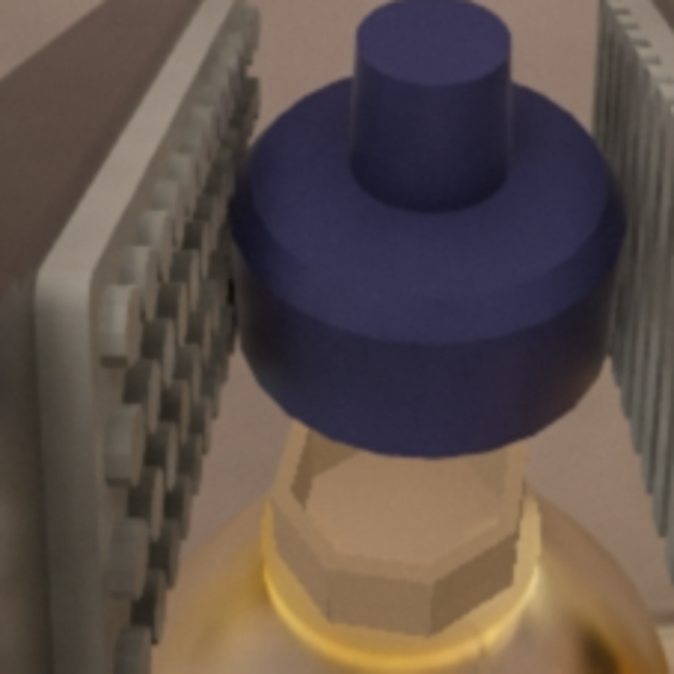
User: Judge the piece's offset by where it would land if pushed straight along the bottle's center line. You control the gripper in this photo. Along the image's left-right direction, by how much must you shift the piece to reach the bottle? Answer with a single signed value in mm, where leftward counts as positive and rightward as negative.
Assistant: +1.5 mm
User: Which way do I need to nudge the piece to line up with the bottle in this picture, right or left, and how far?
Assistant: Left, 1.5 mm
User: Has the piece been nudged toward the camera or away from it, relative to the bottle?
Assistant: Toward it
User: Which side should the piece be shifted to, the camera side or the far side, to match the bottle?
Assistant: The far side, 1.8 mm.
